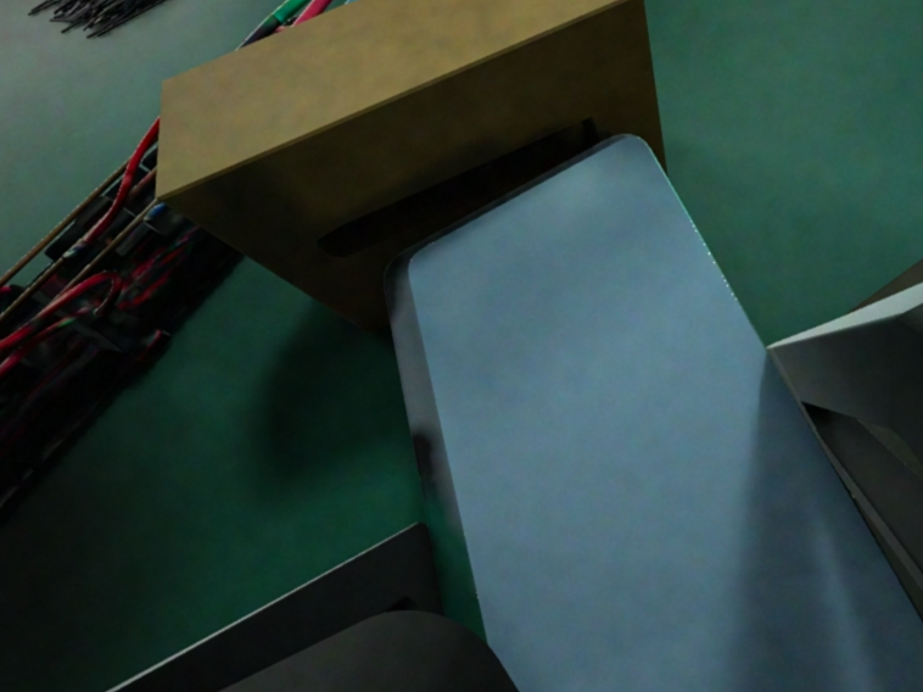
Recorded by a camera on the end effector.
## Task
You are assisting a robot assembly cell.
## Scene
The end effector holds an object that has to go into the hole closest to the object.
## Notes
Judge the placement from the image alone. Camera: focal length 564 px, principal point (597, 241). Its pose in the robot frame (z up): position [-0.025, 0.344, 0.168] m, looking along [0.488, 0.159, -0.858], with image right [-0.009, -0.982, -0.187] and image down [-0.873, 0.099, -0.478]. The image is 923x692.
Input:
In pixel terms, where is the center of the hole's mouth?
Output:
(461, 190)
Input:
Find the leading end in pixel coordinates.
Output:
(507, 200)
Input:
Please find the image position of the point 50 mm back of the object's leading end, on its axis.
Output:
(569, 370)
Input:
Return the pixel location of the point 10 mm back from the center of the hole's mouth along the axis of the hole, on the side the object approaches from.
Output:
(470, 218)
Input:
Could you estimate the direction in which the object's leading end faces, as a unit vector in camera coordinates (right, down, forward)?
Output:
[-0.35, -0.77, 0.53]
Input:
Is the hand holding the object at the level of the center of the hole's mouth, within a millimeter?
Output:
no
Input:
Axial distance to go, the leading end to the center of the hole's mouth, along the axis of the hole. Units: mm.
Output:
10.5 mm
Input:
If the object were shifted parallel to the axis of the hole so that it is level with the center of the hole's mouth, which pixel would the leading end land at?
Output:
(497, 171)
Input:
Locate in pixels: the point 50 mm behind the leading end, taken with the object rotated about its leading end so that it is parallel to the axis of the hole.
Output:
(571, 370)
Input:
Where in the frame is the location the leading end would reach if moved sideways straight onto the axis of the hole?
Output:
(470, 219)
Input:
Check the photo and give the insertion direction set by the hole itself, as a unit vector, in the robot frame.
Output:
[0.93, 0.36, 0.00]
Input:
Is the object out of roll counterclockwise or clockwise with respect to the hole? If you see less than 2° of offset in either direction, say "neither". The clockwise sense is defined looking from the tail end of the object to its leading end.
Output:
counterclockwise
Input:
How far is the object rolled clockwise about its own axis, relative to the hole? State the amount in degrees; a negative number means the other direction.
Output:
-8
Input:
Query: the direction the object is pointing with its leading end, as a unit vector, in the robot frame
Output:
[0.94, 0.35, -0.02]
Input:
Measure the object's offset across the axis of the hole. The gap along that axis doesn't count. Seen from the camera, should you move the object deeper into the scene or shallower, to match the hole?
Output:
Deeper
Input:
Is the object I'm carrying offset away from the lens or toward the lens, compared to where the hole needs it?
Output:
It's offset toward the lens.
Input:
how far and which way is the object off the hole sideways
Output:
10.7 mm right
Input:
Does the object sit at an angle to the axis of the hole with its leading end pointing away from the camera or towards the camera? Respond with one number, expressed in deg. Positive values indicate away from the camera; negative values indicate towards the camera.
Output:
+1
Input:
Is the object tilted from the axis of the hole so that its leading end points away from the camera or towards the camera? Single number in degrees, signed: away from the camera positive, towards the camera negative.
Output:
+1
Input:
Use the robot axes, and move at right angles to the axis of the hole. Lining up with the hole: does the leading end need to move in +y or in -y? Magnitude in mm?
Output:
+y, 10.3 mm
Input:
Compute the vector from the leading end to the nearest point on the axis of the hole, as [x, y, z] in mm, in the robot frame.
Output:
[-4.0, 10.3, -1.3]
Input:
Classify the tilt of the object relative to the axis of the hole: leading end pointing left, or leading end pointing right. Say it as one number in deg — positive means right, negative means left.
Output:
0
